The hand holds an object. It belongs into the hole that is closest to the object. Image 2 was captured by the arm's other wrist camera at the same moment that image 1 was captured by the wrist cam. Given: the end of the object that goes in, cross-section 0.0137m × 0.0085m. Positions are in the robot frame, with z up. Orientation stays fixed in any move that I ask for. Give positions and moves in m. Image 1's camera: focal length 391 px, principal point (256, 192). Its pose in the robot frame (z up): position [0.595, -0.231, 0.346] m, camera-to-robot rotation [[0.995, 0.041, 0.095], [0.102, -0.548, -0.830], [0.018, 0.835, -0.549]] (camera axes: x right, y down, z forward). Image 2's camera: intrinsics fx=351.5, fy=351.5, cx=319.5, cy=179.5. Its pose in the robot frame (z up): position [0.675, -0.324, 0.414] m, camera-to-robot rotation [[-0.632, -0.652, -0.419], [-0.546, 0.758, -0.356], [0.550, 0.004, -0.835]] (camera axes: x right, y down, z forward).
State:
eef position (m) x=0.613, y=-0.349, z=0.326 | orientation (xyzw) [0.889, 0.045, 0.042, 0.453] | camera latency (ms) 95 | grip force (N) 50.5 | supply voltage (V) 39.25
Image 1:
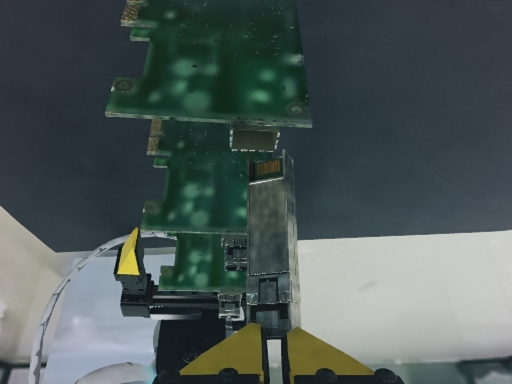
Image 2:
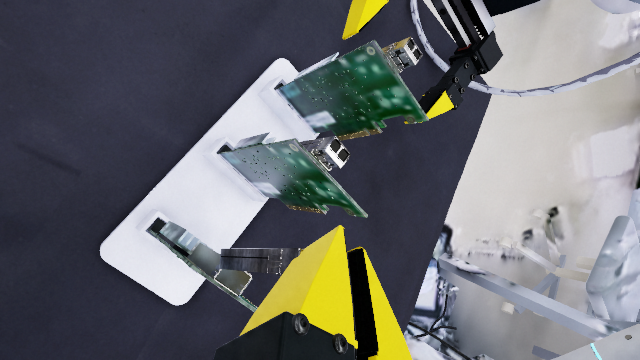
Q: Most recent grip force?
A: 50.5 N
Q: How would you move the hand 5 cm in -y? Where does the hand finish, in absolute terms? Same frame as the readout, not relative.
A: x=0.613, y=-0.399, z=0.326
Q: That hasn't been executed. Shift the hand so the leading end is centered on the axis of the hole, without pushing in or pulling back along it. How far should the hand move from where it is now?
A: x=-0.006, y=0.006, z=0.000
